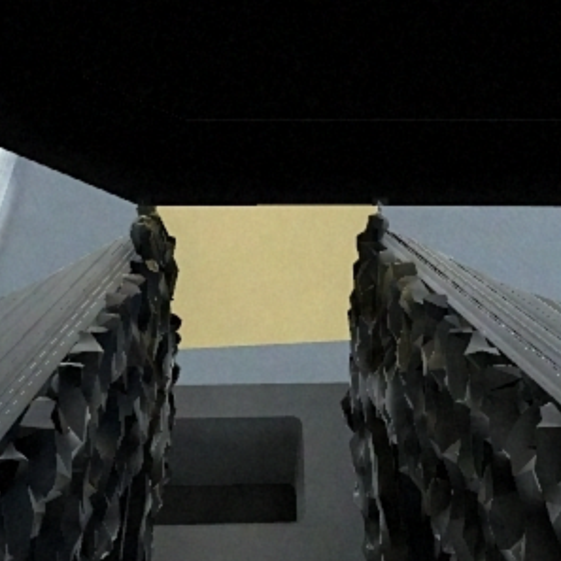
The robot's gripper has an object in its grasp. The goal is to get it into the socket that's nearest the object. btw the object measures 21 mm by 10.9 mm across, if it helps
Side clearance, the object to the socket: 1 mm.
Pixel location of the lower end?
(259, 304)

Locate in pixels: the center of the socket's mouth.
(212, 469)

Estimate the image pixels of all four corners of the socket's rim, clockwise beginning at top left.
(123, 419), (302, 415), (306, 522), (113, 526)

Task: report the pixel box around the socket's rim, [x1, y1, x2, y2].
[113, 415, 306, 526]

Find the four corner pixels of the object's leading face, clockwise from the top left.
(161, 266), (351, 258), (364, 343), (158, 354)

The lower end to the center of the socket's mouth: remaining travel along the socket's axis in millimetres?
34.6 mm

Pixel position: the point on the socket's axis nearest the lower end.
(210, 316)

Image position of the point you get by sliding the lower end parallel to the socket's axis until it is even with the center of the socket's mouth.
(253, 457)

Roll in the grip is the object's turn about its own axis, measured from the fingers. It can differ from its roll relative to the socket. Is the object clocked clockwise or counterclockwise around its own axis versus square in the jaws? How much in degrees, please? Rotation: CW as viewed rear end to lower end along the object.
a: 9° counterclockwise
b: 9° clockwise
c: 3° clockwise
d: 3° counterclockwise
d

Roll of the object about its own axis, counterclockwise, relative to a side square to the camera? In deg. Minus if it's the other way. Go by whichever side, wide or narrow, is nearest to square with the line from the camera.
+5

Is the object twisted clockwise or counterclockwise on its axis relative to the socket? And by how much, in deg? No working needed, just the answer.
2° counterclockwise

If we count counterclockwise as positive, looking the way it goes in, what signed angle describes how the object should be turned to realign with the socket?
-2°

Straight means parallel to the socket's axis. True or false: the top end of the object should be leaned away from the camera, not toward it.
False

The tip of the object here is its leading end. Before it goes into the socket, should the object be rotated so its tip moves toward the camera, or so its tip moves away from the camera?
It should be rotated so its tip moves away from the camera.

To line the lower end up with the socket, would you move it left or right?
left

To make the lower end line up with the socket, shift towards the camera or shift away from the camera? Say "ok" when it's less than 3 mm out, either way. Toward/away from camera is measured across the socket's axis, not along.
ok
